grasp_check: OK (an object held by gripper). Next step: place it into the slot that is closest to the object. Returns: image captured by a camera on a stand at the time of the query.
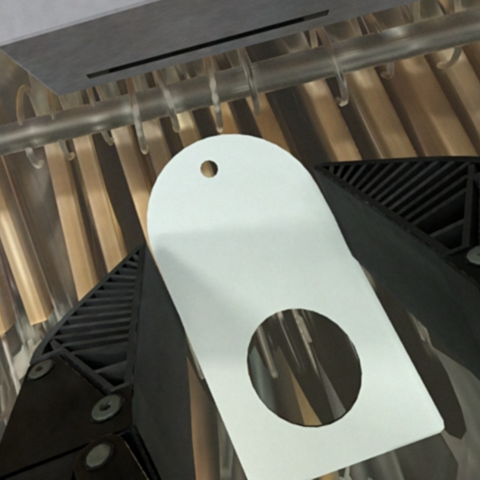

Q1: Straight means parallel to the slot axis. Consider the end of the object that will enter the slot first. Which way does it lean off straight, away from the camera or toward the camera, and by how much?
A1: Toward the camera, 3°
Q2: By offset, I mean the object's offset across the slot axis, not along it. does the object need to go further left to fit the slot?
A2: no
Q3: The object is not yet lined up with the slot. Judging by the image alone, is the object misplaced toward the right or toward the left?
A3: Toward the left
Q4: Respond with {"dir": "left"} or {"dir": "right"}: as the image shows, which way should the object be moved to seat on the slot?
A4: {"dir": "right"}
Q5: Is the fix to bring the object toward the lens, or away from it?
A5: Toward the lens, 26.6 mm.
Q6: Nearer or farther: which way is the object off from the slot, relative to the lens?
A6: Farther
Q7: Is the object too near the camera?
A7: No
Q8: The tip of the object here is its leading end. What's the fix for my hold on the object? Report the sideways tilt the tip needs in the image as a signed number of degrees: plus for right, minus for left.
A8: 11°
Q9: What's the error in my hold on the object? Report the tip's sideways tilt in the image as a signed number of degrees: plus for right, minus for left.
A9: -11°
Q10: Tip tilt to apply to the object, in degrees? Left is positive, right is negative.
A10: -11°
